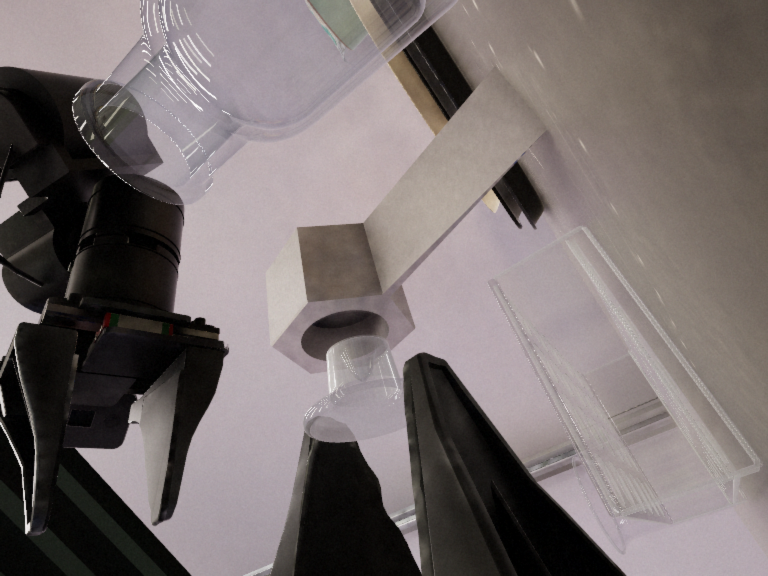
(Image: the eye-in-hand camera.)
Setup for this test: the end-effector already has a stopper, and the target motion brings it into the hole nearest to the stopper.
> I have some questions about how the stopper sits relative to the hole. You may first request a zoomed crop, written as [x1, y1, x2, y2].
[230, 230, 440, 440]
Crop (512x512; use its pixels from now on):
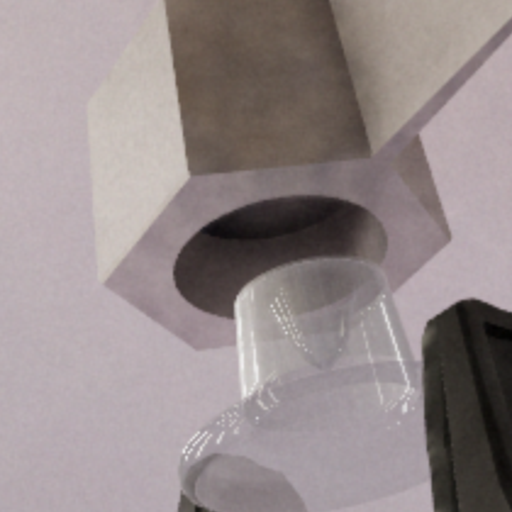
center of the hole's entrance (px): [282, 262]
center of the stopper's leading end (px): [311, 294]
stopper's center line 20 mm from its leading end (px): [342, 442]
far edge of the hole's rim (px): [294, 316]
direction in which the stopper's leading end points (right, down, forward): [-0.22, -0.80, 0.55]
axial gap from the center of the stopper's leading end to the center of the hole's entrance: 3.1 mm
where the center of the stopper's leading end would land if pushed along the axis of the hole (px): [307, 274]
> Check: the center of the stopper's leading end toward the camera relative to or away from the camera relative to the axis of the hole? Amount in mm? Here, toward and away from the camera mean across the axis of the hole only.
away, 4.1 mm
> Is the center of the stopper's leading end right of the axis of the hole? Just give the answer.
yes
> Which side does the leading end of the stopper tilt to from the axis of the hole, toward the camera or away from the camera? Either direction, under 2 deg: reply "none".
toward
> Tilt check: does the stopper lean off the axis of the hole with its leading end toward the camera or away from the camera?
toward
